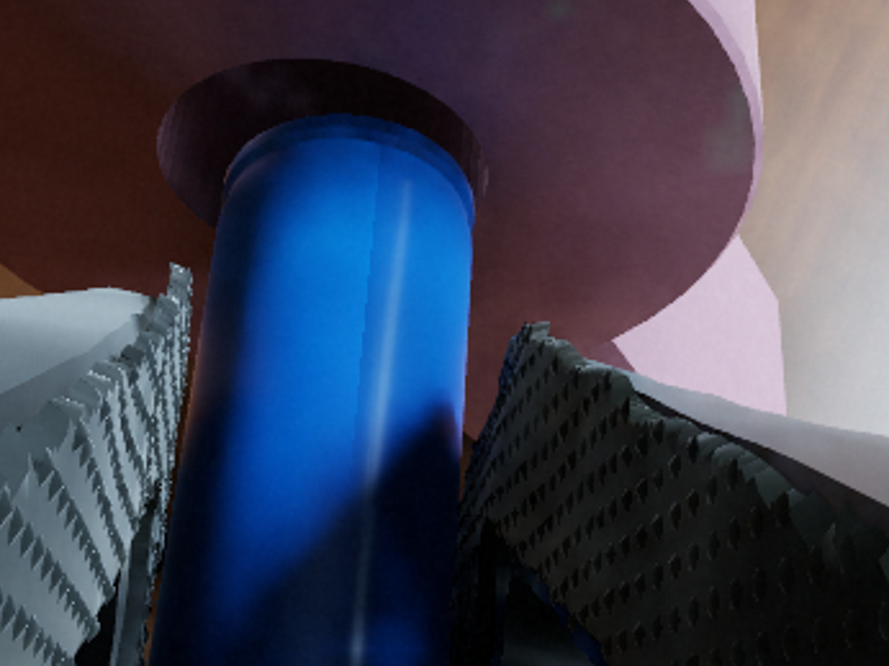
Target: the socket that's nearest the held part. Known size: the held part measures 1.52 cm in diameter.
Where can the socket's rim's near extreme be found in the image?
(335, 60)

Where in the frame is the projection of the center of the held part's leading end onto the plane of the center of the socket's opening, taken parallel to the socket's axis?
(351, 181)

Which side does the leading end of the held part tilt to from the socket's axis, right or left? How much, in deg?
Left, 1°

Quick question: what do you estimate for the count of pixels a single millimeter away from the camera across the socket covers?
10.0

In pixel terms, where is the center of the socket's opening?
(322, 169)

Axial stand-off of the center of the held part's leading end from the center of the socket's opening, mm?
1.5 mm

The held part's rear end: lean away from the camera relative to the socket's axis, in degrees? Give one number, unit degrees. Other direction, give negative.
-5

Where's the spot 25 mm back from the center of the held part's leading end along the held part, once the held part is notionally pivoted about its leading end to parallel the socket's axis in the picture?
(297, 596)

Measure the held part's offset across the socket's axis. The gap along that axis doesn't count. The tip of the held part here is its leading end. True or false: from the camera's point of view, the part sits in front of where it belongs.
False

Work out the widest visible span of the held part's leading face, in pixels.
252 px

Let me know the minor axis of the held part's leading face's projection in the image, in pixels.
165 px

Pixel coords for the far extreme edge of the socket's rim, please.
(310, 261)

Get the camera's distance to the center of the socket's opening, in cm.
9.5 cm

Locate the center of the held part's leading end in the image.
(348, 200)

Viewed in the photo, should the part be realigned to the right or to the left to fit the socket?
Left

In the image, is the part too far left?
No

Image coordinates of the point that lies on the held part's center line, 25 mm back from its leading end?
(309, 579)
